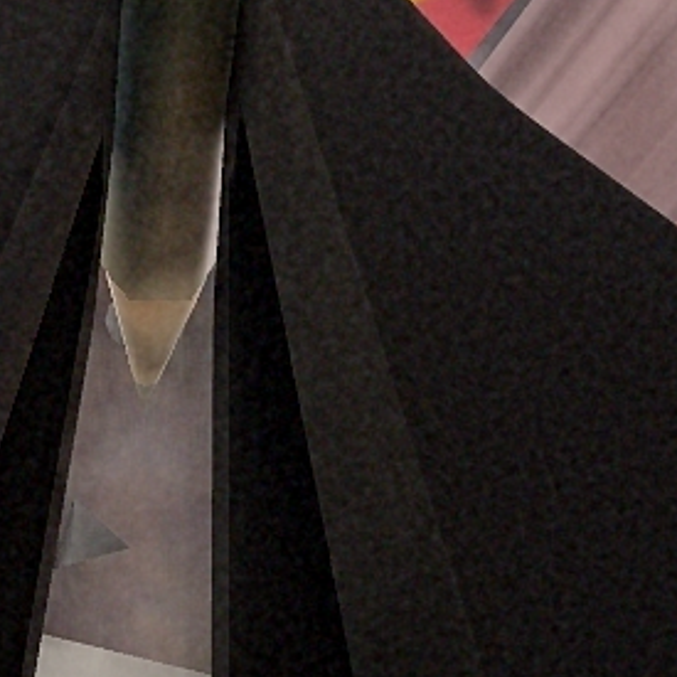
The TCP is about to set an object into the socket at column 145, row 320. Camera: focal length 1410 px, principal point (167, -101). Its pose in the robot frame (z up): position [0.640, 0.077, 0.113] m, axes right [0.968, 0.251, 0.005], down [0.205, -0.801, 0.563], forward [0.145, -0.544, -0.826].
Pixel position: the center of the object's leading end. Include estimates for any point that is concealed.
(143, 410)
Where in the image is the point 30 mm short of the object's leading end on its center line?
(171, 105)
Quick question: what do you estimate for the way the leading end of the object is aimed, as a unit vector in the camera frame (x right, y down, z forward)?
[-0.07, 0.84, 0.53]
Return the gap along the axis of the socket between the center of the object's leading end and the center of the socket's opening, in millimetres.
0 mm
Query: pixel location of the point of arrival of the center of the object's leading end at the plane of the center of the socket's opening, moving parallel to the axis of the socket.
(142, 413)
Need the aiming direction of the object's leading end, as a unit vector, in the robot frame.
[0.18, -0.98, 0.04]
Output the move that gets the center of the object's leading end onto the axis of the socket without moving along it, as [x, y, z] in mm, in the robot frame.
[0.2, 0.0, -8.7]
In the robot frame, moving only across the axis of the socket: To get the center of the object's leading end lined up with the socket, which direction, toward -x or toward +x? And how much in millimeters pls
0 mm
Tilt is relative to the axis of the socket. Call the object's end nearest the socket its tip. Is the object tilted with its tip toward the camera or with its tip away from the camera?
It's tilted 2° with its tip toward the camera.
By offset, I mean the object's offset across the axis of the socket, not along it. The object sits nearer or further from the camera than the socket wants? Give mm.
Nearer, 9 mm.
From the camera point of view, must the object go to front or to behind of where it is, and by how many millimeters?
To behind, 9 mm
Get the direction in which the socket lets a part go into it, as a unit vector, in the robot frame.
[0.19, -0.98, 0.00]
